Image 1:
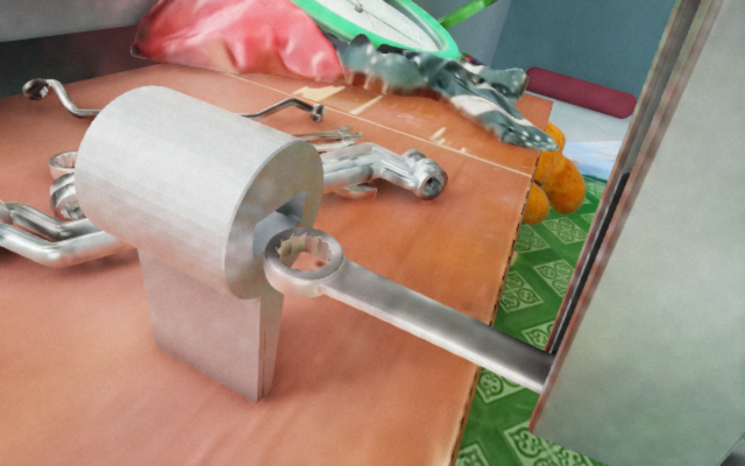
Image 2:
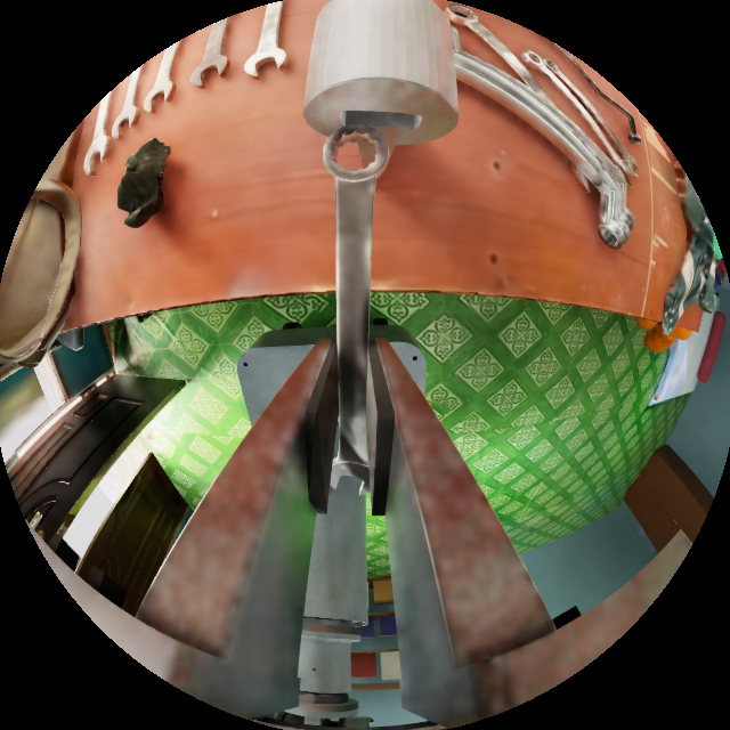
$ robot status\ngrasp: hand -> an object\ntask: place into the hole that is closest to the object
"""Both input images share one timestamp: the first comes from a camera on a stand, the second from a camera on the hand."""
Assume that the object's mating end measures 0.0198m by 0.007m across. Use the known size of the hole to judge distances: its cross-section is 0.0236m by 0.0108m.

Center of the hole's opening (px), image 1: (280, 222)
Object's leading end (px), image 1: (271, 245)
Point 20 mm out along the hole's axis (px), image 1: (346, 252)
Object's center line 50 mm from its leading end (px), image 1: (453, 330)
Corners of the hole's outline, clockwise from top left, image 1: (253, 225), (306, 188), (302, 220), (252, 260)
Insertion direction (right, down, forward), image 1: [-0.89, -0.38, 0.26]
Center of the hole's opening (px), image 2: (380, 119)
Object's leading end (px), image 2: (356, 127)
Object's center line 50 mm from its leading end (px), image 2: (353, 279)
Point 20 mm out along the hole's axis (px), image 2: (378, 176)
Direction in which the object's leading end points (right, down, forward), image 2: [0.02, -0.90, -0.44]
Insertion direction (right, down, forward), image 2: [0.03, -0.90, -0.43]
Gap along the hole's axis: 2 mm
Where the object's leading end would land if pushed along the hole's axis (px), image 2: (357, 122)
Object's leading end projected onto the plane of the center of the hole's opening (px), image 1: (264, 242)
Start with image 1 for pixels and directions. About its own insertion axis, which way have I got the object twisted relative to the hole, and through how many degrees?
Counterclockwise, through 6 degrees.
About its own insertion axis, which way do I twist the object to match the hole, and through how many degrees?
Clockwise, through 6 degrees.
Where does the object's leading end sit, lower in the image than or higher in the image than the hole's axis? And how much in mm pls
Lower, 6 mm
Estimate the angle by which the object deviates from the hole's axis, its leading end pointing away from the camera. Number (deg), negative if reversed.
-1
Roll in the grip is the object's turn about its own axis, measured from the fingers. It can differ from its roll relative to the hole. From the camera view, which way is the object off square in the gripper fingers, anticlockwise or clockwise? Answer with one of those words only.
anticlockwise
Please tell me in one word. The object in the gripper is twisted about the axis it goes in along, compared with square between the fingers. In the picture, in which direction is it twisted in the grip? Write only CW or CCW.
CCW
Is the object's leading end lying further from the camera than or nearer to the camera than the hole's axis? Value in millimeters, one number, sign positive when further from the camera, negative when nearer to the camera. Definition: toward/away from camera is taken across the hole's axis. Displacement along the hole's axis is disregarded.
-4
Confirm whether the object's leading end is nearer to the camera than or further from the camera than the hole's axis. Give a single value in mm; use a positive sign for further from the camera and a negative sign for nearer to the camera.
-4
